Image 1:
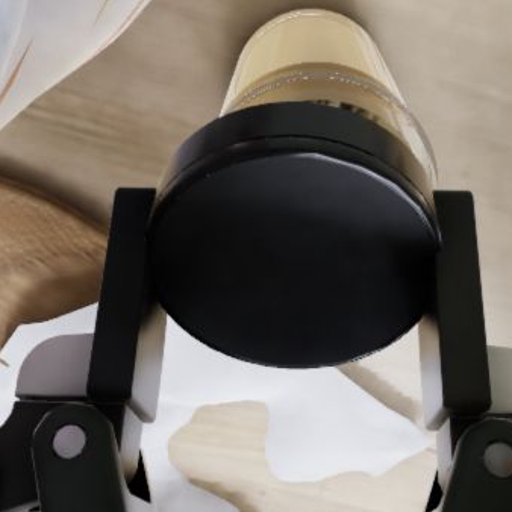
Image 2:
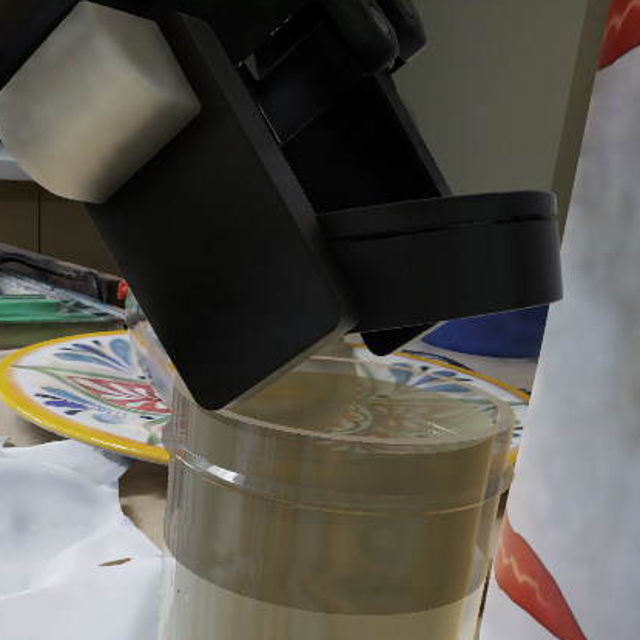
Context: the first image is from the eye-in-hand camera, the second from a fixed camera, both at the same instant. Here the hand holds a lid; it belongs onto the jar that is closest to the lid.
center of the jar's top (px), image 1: (317, 207)
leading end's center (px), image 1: (294, 224)
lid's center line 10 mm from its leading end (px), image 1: (291, 261)
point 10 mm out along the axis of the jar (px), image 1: (318, 228)
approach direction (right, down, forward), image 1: [0.04, -0.42, 0.91]
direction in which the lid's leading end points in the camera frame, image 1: [0.07, -0.65, 0.76]
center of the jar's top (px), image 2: (343, 392)
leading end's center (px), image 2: (365, 324)
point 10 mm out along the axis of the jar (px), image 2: (352, 317)
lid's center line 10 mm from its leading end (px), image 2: (358, 247)
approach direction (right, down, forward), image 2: [-0.08, 0.91, 0.40]
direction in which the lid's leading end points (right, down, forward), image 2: [0.13, 0.96, 0.25]
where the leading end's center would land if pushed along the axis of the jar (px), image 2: (357, 387)
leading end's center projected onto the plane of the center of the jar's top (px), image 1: (294, 206)
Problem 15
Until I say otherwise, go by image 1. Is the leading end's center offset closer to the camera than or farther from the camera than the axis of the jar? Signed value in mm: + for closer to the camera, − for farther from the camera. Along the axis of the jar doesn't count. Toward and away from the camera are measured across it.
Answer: 0.3
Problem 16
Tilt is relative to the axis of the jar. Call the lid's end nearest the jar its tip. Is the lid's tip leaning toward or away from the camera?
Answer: It's leaning toward the camera.
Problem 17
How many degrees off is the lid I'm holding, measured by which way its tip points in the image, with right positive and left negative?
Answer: 2°
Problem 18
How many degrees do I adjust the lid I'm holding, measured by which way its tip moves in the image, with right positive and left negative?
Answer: -2°
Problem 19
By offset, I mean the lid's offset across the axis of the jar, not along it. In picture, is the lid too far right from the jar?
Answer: No
